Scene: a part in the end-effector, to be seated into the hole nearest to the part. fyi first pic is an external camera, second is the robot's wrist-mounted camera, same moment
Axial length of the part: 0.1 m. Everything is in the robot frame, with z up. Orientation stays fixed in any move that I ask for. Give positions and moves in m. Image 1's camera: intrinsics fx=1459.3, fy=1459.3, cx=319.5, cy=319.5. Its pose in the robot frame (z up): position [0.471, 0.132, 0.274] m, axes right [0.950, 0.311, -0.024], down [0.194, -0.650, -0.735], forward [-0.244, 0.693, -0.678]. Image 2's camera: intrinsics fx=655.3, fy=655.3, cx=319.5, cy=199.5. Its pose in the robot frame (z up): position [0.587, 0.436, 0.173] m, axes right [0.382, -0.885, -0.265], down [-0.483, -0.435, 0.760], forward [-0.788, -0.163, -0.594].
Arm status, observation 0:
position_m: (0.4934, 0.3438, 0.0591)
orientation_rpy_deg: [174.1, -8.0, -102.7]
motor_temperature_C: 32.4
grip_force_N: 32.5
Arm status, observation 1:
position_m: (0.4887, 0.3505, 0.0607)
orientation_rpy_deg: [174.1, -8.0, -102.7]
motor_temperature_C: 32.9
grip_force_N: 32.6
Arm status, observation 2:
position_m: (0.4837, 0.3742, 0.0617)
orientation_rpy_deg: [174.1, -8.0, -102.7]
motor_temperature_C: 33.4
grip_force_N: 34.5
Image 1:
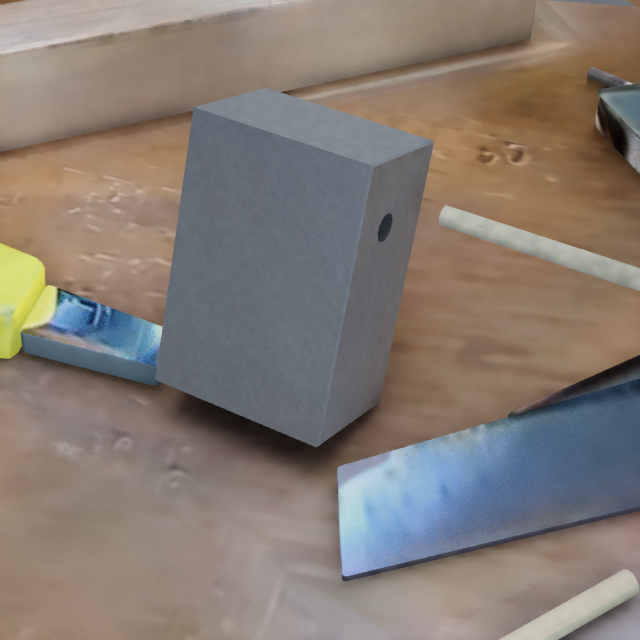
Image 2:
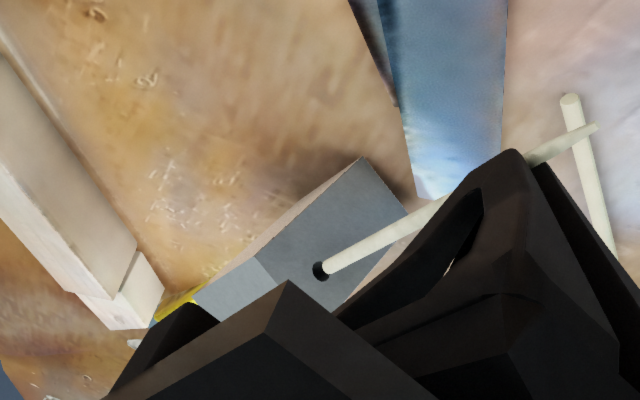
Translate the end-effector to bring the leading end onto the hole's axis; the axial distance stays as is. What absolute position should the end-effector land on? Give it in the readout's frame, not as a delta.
(0.4828, 0.3699, 0.0561)
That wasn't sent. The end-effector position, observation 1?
(0.4887, 0.3505, 0.0607)
